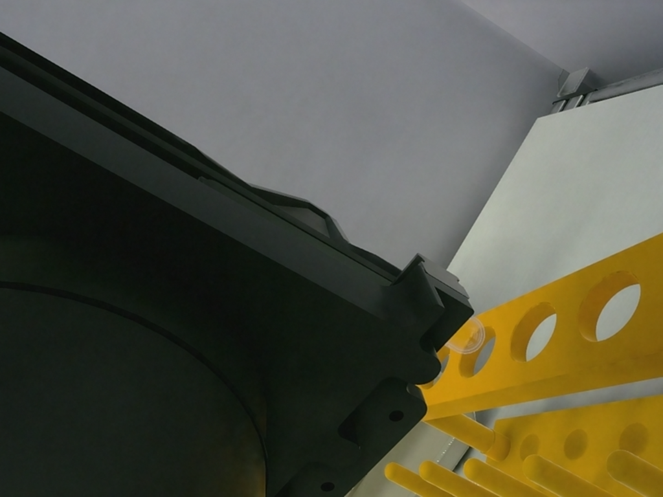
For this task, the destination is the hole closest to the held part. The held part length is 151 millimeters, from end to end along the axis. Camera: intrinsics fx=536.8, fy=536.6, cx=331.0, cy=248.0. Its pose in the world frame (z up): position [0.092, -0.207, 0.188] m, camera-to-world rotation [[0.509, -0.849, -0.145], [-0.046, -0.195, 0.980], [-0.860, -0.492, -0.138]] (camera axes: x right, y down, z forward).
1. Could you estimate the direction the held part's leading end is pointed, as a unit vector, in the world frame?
[-0.03, 0.21, -0.98]
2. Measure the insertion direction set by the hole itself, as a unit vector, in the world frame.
[0.00, 0.00, -1.00]
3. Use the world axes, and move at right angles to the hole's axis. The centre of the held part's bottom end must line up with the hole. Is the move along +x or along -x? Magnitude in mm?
-x, 4.3 mm
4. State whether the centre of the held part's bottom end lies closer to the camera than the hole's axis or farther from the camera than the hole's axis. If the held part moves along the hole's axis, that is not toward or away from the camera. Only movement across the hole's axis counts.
Closer
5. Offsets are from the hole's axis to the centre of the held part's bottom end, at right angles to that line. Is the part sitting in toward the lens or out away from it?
in
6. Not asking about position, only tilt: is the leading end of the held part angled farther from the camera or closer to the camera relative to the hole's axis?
Farther
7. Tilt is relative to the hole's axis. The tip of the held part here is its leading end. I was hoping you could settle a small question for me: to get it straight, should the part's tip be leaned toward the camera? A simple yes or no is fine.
Yes
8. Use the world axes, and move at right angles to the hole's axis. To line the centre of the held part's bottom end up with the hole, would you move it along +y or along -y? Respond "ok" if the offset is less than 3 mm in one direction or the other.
+y
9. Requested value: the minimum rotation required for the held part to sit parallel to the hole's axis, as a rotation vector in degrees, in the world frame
[-12, -2, 0]
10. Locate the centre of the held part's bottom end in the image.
x=478, y=341
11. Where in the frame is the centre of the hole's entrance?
x=476, y=351
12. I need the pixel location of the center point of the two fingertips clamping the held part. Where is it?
x=276, y=222
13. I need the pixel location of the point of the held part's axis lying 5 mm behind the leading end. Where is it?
x=468, y=336
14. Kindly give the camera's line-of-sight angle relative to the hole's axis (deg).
64 degrees
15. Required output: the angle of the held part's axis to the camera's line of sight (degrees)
52 degrees
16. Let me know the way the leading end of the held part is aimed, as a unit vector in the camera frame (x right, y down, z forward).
[0.81, 0.47, 0.34]
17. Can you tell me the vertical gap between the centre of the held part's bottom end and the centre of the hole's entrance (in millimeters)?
3.4 mm
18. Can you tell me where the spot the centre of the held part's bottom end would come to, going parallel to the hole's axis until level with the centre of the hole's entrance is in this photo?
x=485, y=345
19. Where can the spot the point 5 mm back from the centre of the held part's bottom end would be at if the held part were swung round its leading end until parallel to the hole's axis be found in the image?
x=467, y=335
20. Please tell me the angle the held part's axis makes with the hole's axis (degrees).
12 degrees
